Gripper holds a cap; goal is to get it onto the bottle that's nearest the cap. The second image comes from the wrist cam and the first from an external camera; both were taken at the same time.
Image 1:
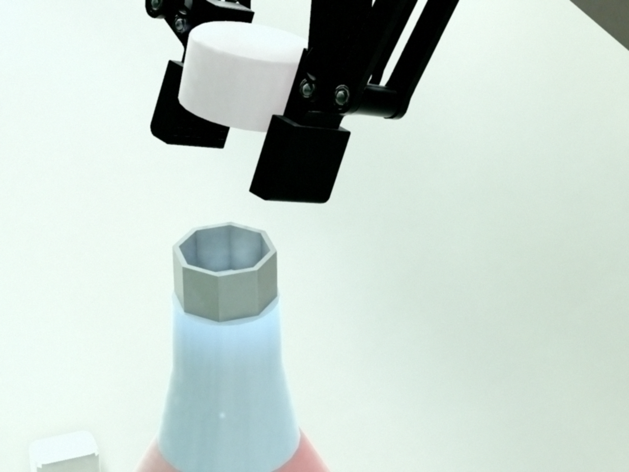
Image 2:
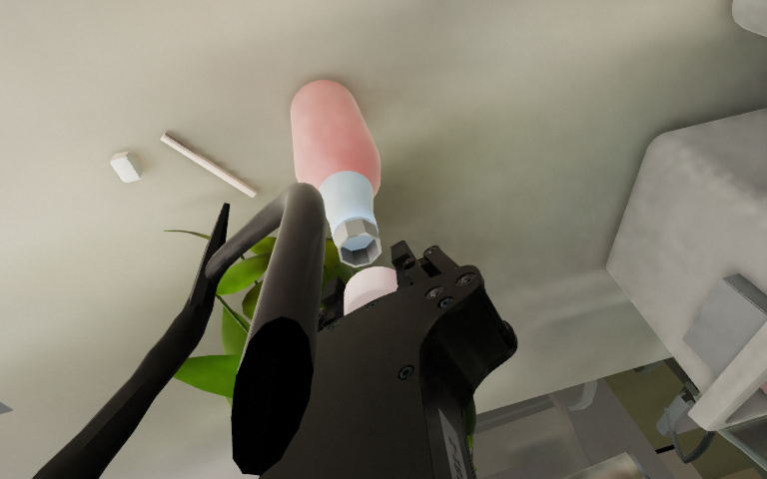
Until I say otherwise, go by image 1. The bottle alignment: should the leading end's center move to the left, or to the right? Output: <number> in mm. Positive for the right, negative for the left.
-5.3
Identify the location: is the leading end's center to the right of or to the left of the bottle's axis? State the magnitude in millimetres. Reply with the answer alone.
5.3 mm right
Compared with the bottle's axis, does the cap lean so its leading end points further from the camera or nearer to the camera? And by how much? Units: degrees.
9° nearer
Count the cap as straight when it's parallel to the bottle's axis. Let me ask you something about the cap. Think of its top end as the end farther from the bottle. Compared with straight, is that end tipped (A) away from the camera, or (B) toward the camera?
A
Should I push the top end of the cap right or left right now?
Left
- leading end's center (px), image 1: (243, 108)
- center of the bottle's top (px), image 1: (224, 248)
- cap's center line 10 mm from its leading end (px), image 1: (251, 66)
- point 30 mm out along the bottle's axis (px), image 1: (221, 136)
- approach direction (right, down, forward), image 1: [0.00, 0.86, 0.52]
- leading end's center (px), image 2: (377, 294)
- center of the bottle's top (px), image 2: (360, 250)
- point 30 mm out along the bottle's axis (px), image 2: (370, 291)
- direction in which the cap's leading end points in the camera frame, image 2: [-0.09, -0.46, 0.89]
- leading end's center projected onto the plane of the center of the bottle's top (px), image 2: (362, 243)
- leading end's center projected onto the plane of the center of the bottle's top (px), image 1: (246, 249)
